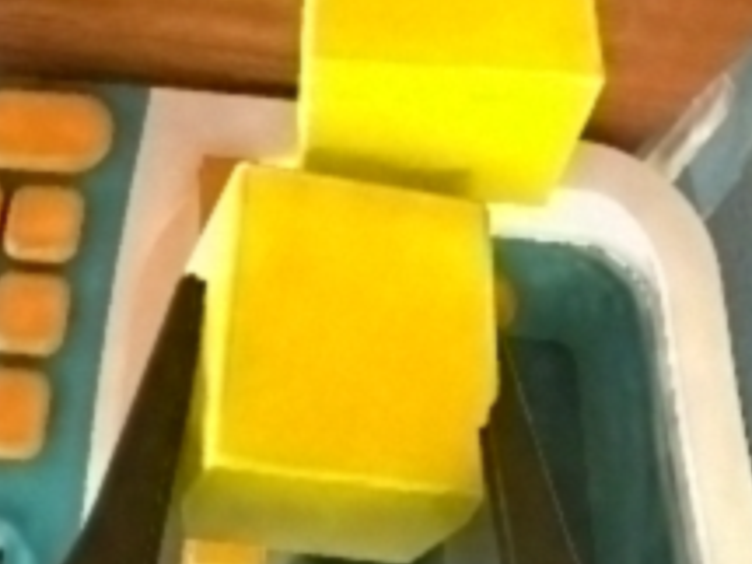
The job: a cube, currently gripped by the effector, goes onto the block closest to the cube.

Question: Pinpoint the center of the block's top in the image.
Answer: (437, 141)
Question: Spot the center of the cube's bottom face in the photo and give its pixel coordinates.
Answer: (331, 233)
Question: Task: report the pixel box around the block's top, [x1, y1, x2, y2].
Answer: [290, 60, 608, 211]
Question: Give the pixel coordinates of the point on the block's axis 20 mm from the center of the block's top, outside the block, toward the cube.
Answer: (442, 331)
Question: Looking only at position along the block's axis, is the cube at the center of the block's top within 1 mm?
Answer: No
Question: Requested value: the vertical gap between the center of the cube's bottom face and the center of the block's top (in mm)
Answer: 3.3
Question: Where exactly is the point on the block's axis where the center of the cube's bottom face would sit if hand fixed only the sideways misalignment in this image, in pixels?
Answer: (438, 170)
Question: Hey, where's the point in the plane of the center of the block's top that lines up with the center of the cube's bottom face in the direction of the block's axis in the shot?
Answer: (332, 205)
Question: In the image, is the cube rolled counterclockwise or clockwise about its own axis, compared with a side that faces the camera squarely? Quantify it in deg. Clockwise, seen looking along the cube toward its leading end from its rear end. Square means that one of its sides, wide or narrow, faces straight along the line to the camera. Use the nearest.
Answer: 15° clockwise
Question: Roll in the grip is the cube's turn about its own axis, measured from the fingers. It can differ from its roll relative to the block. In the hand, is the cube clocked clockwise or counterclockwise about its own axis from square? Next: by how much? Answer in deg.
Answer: 12° clockwise
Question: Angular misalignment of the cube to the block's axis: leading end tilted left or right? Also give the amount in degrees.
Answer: 0°
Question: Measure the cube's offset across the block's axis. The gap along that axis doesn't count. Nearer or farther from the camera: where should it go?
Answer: nearer
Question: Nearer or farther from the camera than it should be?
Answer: farther
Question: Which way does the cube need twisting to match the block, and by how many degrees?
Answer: Counterclockwise, 12°
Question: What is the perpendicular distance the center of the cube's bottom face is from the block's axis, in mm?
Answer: 20.0
